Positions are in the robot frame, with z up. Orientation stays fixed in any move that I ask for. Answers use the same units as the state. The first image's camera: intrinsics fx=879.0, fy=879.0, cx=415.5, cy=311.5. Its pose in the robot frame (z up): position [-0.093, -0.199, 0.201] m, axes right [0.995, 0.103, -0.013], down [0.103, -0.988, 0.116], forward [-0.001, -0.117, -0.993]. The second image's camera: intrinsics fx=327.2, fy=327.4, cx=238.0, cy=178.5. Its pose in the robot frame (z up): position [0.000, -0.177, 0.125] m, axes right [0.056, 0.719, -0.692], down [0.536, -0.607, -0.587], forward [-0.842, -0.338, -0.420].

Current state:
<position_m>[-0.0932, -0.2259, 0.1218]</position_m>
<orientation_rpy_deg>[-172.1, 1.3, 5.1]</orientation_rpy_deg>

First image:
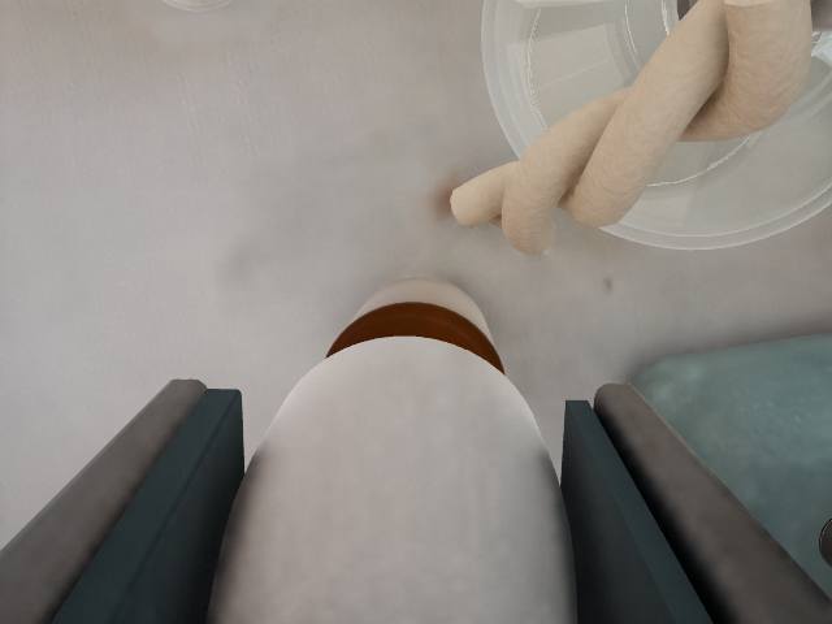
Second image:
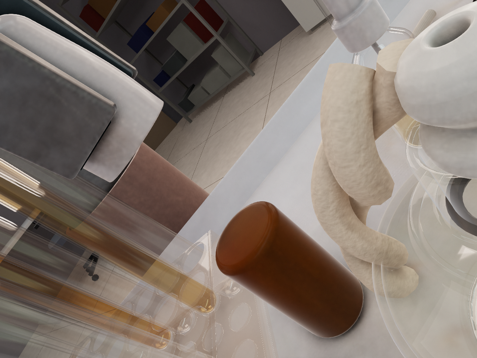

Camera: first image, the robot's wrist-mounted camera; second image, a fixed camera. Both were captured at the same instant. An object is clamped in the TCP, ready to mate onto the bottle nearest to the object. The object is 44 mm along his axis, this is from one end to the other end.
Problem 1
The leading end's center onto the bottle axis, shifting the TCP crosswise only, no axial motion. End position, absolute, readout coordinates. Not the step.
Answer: [-0.0928, -0.2294, 0.1218]
